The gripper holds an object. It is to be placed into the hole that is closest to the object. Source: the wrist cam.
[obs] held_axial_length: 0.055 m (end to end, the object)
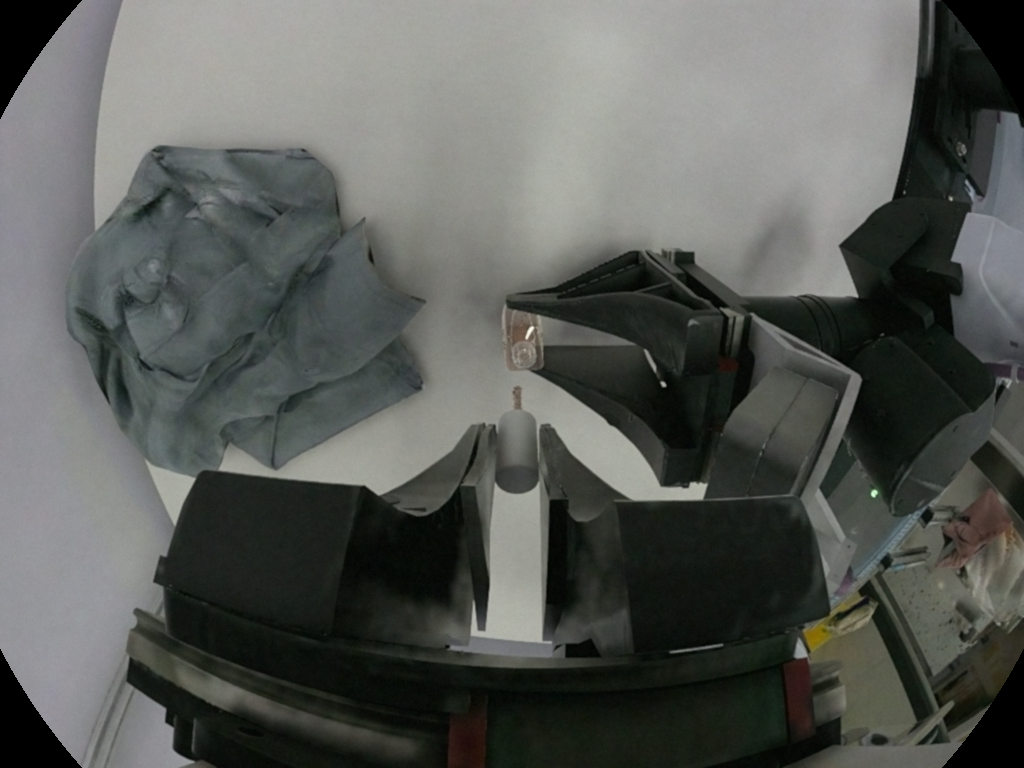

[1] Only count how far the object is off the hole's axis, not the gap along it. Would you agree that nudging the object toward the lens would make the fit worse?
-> No
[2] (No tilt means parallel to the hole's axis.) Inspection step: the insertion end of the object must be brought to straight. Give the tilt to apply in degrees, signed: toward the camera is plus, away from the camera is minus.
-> -4°
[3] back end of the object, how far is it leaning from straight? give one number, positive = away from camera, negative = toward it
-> +4°
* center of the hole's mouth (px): (524, 358)
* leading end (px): (517, 388)
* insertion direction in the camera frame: [0.01, -0.50, 0.87]
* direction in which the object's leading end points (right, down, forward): [0.02, -0.55, 0.84]
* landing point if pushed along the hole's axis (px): (517, 366)
